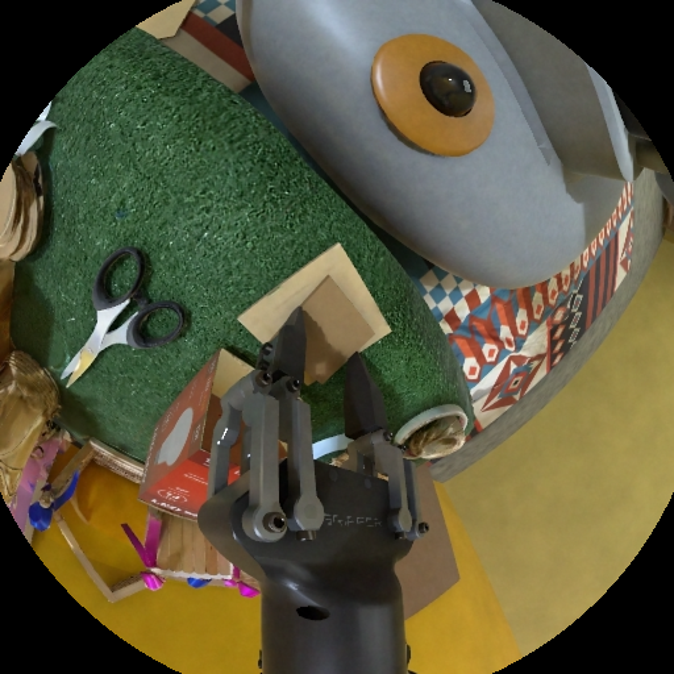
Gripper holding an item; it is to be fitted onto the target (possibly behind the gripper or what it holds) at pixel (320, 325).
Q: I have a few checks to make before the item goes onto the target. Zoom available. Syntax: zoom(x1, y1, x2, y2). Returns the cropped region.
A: zoom(200, 150, 500, 450)
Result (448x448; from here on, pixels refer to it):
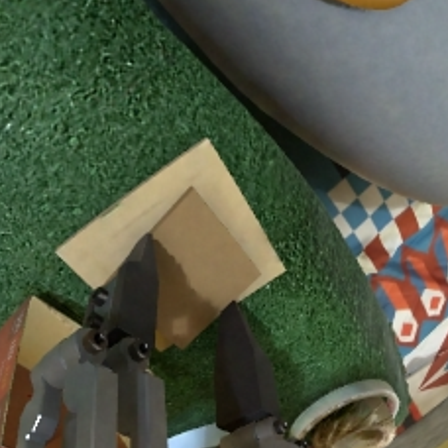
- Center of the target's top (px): (180, 261)
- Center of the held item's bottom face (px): (184, 274)
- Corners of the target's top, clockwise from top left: (53, 252), (207, 138), (290, 269), (161, 352)
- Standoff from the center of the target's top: 2 mm
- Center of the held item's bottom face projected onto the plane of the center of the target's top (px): (184, 272)
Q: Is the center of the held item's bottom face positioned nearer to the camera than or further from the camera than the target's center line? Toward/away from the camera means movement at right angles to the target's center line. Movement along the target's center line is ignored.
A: Further
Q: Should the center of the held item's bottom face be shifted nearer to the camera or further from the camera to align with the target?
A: Nearer
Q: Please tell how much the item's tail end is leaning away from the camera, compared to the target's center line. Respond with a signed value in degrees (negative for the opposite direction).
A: -1.7
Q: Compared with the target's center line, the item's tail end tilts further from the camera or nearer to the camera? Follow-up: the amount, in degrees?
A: 1.7 degrees nearer
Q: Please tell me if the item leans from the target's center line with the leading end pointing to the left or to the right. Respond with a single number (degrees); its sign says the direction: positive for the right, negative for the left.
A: -1.1
